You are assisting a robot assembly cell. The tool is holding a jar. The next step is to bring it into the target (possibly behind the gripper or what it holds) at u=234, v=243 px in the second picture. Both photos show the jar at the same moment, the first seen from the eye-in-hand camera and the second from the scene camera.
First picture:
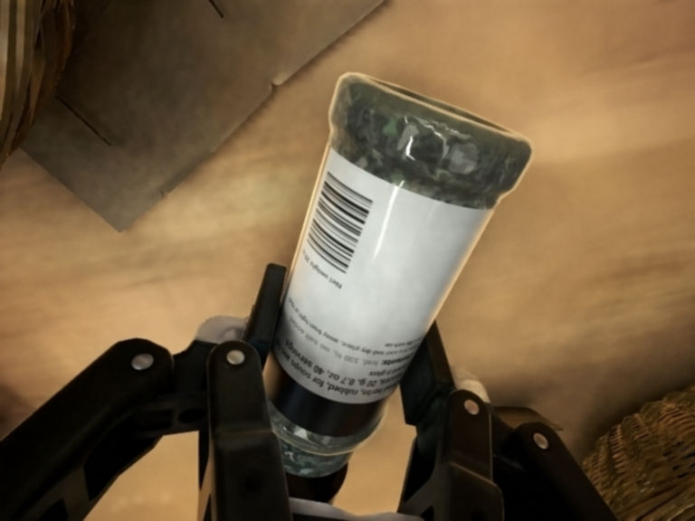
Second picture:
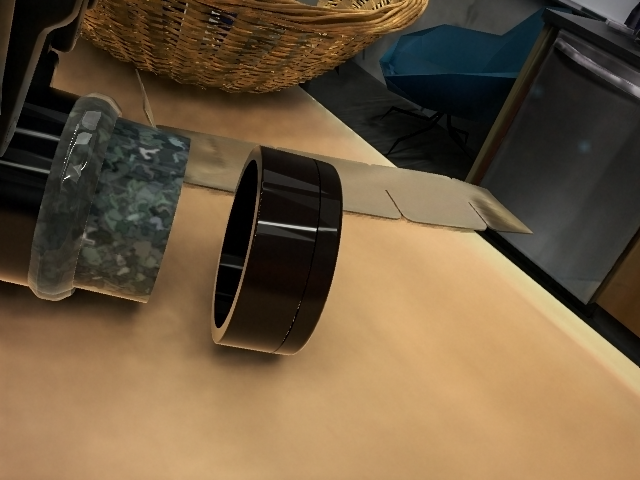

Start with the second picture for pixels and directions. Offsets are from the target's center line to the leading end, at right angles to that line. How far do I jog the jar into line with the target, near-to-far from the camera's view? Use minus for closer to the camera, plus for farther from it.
-1.8 mm
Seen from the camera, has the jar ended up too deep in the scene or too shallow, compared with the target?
Too deep
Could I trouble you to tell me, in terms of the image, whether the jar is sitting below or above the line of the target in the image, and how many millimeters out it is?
Above, 2.2 mm
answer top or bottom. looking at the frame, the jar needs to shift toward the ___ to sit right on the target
bottom
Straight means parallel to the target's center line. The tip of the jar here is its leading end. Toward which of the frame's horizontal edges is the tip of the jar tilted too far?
Toward the bottom edge
